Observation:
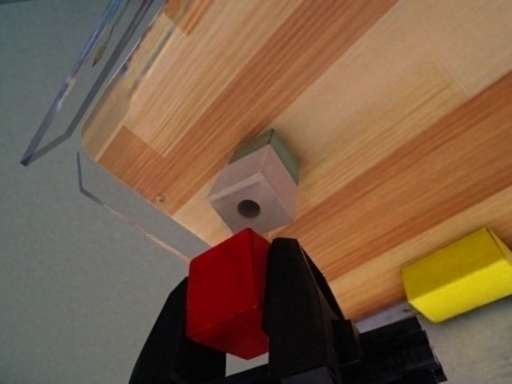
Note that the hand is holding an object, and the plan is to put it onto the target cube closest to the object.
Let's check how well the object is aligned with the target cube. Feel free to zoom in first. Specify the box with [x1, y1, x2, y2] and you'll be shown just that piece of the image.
[140, 80, 390, 330]
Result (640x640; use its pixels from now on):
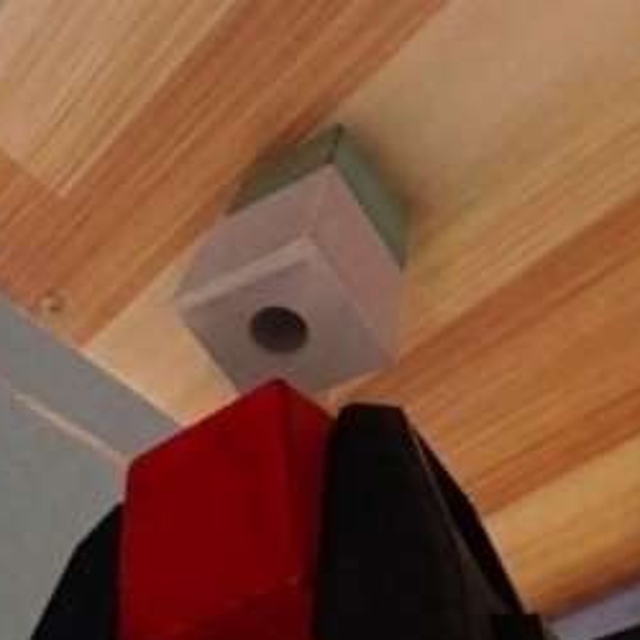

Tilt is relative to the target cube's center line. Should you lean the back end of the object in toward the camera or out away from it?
toward

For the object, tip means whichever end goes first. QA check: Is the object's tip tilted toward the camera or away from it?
The tip is tilted 7° toward the camera.

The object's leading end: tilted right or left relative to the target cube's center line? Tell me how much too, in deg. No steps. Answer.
16 degrees left

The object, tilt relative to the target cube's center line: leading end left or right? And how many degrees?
16 degrees left

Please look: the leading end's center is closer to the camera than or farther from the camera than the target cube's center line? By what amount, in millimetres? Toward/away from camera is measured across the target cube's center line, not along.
0.1 mm farther

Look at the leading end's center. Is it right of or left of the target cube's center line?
Right

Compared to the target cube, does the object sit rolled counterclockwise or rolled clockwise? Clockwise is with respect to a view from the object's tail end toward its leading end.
Counterclockwise

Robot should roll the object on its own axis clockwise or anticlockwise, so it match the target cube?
clockwise

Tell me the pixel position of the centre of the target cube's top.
x=281, y=335

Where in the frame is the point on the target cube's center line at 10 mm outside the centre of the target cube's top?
x=270, y=371

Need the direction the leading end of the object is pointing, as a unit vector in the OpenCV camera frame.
[-0.09, -0.69, 0.72]

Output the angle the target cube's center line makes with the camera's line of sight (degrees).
39

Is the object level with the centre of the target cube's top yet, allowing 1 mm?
No

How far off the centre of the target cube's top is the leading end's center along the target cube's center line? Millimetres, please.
29.2 mm

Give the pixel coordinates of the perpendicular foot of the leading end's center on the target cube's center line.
x=246, y=454

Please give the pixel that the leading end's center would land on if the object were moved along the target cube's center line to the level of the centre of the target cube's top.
x=300, y=341

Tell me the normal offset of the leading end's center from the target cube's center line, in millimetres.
3.5
